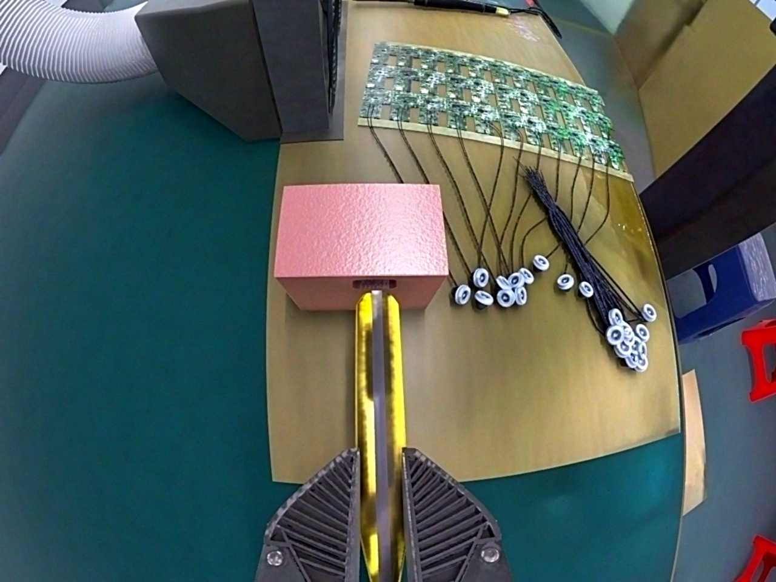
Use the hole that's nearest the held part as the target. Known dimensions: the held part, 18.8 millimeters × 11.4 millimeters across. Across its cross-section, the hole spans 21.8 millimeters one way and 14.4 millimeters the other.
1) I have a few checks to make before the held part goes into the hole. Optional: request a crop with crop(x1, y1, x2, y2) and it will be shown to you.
crop(280, 260, 480, 460)
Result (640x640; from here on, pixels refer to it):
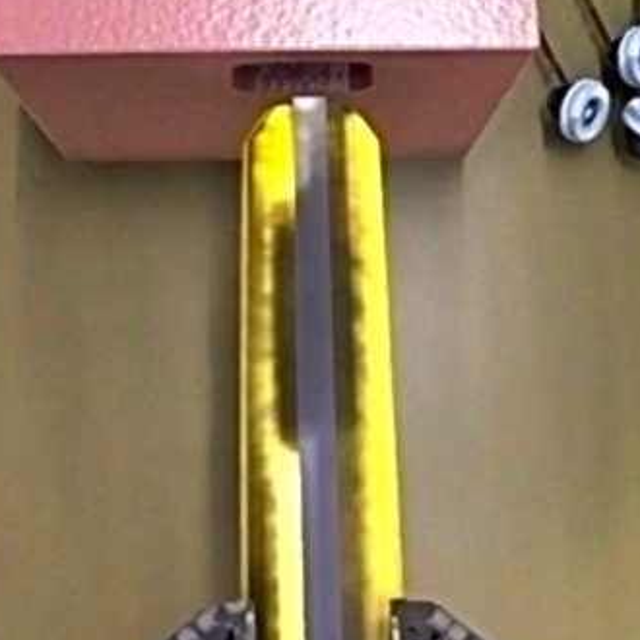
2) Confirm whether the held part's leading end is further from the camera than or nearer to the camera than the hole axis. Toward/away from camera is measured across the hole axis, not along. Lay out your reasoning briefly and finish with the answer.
Leading end at (310, 119), hole at (302, 77)
Gap along the axis ≈ 8.0 mm
Pushed straight in, it lands at (309, 66)
Its miss has a component of 10.8 px nearer to the camera
Scale that way ≈ 2.15 px/mm
Offset = 10.8 / 2.15 = 5.0 mm
=> Nearer
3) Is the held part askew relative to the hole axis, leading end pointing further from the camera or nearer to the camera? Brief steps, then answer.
If it were straight, the held part would be seen about 74° from end-on
It's seen about 59° from end-on
Its back end leans 74 - 59 = 15° nearer to the camera, so its leading end points further from the camera
=> Further
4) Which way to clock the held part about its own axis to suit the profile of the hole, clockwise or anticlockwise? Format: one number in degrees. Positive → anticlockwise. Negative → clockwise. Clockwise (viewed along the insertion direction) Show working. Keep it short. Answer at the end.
Across its leading end, its midline runs from (262, 120) to (358, 118)
Matched to the hole, that would run from (262, 119) to (358, 119)
So it's rolled about 2° anticlockwise
=> -2
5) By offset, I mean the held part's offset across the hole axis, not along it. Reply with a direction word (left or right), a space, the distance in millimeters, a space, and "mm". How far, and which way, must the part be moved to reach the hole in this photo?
left 1.0 mm
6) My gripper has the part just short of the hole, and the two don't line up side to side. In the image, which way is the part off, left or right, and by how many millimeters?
Right, 1.0 mm
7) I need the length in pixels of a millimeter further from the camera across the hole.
2.1
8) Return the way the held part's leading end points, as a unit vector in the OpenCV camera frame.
[-0.03, -0.85, 0.53]
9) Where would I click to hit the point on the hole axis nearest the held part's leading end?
(303, 129)
